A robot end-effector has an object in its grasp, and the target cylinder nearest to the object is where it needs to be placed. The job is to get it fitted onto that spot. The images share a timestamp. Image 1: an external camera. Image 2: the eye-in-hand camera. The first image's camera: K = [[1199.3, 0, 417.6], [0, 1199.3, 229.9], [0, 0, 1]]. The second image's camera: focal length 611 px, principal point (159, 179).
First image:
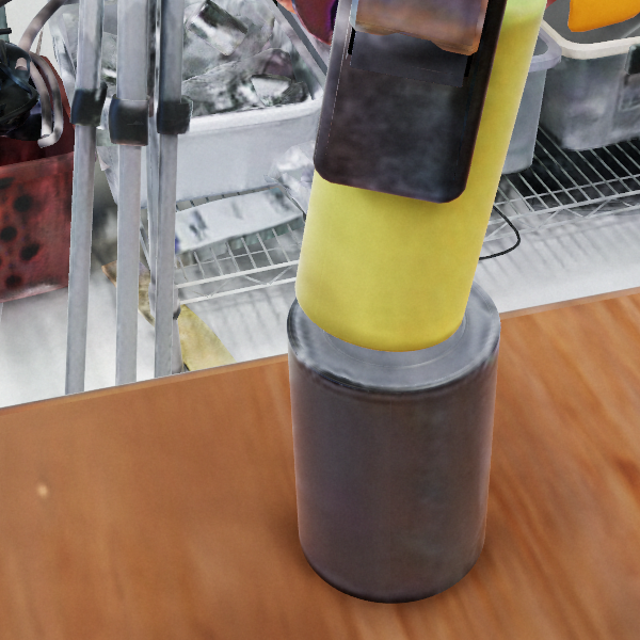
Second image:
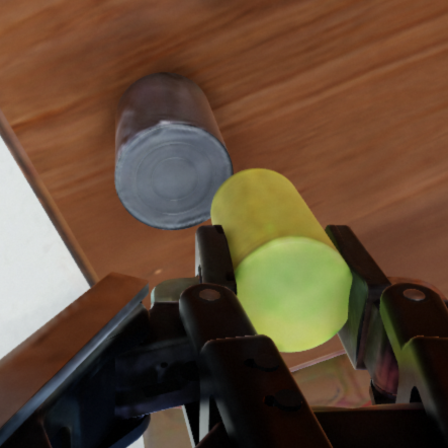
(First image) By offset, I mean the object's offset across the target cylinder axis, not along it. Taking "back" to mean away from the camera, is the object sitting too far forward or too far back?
too far forward

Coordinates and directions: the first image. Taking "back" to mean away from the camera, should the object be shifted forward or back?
back

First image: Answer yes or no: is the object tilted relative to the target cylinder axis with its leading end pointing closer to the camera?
yes

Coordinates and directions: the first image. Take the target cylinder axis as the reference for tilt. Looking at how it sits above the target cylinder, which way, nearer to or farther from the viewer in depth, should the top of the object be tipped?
Toward the viewer

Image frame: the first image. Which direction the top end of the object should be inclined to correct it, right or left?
It should be inclined to the left.

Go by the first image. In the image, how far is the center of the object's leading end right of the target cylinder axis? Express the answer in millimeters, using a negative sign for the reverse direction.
-2.7

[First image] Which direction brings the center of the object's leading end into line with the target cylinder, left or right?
right
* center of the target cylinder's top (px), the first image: (393, 318)
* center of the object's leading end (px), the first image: (379, 300)
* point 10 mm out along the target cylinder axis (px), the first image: (394, 279)
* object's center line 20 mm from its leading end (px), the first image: (400, 202)
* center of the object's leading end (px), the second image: (255, 210)
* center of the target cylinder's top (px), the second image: (174, 179)
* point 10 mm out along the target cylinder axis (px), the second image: (176, 192)
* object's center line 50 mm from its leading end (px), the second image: (284, 278)
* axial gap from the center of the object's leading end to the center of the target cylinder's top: 24.1 mm
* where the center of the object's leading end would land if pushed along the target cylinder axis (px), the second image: (242, 178)
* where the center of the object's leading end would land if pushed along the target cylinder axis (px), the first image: (379, 403)
